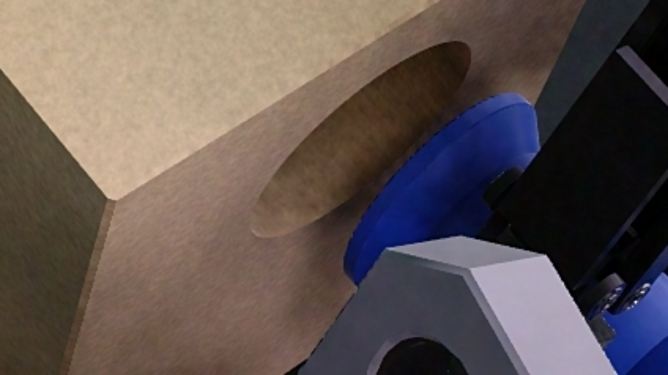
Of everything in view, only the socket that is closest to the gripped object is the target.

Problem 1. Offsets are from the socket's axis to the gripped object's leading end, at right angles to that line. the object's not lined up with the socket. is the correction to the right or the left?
to the left
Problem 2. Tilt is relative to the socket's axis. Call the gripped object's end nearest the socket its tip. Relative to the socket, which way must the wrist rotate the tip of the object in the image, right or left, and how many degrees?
Right, 5 degrees
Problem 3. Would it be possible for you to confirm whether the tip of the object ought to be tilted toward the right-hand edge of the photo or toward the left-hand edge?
It ought to be tilted toward the right-hand edge.
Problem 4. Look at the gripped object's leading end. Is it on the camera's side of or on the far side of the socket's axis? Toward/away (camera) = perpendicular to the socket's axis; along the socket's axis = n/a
far side
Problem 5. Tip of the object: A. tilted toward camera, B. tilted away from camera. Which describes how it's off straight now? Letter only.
B
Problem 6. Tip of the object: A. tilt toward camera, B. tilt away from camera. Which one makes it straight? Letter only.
A
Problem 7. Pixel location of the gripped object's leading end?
(433,186)
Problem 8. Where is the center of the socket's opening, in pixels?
(362,140)
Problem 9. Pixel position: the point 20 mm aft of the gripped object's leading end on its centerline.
(544,292)
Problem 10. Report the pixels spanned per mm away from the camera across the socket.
2.2
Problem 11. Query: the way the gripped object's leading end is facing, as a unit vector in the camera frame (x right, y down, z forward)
[-0.67, -0.65, 0.37]
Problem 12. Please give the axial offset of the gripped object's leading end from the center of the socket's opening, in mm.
7
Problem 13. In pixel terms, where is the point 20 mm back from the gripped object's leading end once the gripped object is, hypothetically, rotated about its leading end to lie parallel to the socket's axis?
(536,302)
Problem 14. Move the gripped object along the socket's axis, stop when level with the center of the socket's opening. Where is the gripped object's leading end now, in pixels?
(398,145)
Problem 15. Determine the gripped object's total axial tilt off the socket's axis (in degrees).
5
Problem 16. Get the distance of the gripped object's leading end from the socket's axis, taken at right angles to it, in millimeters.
13
